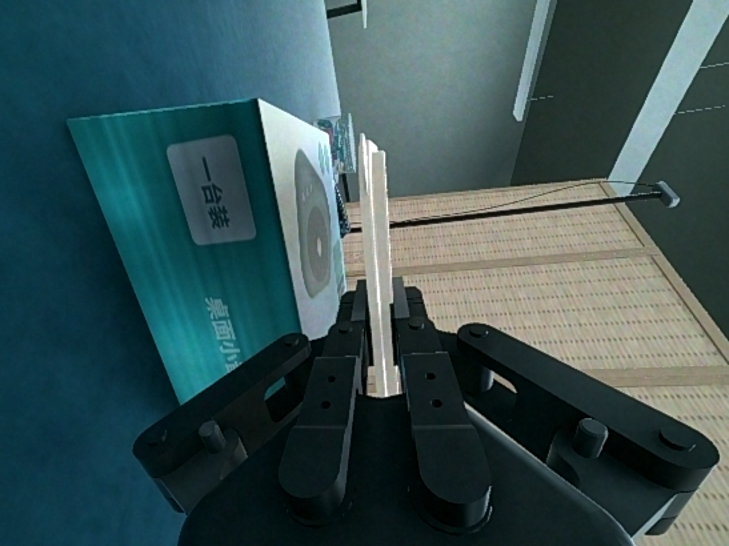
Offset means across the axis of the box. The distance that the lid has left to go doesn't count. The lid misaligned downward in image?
Yes
